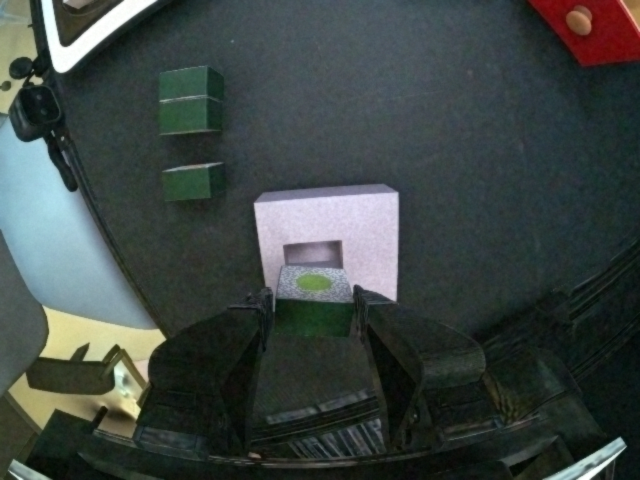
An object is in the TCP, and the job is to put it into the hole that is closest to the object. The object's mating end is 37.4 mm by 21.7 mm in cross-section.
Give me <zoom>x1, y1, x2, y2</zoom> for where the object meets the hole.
<zoom>250, 210, 380, 340</zoom>
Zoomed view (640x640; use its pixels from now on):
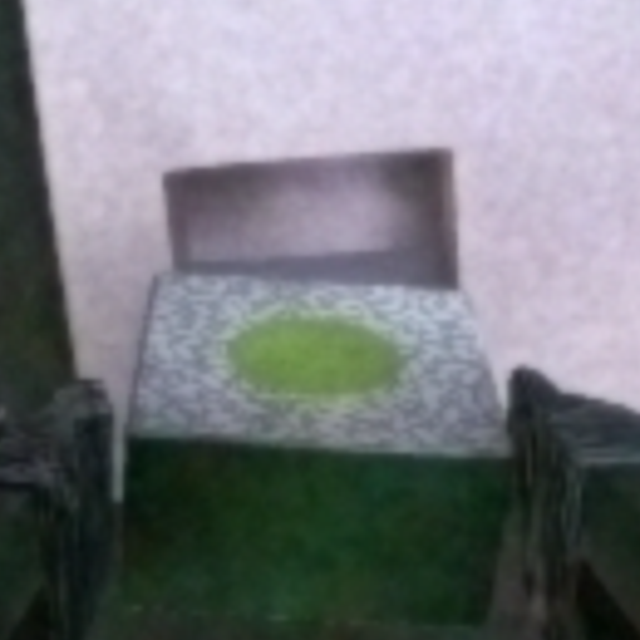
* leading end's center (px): [305, 357]

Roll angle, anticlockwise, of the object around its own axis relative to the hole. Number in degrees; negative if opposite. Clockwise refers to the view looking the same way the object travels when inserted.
-9

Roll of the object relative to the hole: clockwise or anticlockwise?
clockwise
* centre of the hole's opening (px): [313, 239]
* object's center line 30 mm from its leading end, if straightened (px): [308, 489]

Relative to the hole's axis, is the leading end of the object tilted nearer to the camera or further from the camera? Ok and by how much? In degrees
nearer, 1°

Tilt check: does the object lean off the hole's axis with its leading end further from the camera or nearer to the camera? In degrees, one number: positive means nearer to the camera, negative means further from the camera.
1
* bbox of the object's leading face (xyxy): [148, 268, 468, 440]
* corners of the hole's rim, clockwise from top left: [161, 168], [453, 145], [460, 305], [180, 327]

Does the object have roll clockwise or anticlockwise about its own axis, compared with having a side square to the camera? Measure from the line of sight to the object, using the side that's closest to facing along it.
clockwise

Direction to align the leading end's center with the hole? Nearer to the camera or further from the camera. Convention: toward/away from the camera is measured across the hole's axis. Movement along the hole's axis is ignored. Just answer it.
nearer

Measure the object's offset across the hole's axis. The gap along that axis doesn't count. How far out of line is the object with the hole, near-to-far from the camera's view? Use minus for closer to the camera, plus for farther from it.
+3.5 mm
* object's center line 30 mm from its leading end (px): [308, 494]
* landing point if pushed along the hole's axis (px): [303, 263]

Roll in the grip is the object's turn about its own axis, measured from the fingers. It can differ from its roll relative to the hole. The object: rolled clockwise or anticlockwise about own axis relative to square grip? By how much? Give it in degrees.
clockwise, 4°

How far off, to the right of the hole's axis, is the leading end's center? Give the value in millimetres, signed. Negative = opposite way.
-1.6

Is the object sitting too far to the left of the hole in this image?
Yes
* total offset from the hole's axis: 3.9 mm
